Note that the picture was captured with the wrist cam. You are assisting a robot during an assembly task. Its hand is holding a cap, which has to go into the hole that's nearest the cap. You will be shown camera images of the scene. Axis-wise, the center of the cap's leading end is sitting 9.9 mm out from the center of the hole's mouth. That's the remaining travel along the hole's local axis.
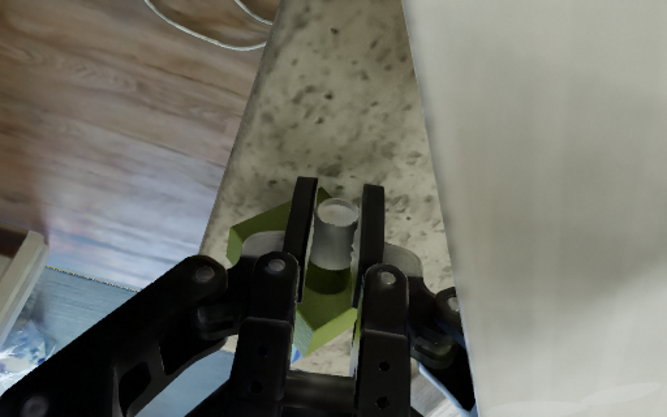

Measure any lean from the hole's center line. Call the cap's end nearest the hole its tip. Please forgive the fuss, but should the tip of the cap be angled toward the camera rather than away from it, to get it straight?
No
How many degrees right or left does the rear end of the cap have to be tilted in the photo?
9.8° right.
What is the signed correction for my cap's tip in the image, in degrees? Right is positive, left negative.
-9.8°
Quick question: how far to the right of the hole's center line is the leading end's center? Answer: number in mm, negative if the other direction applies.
0.2
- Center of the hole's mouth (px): (324,270)
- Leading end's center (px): (332,253)
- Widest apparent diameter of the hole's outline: 57 px
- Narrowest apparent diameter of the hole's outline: 45 px
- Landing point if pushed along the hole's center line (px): (325,269)
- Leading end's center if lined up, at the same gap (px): (330,254)
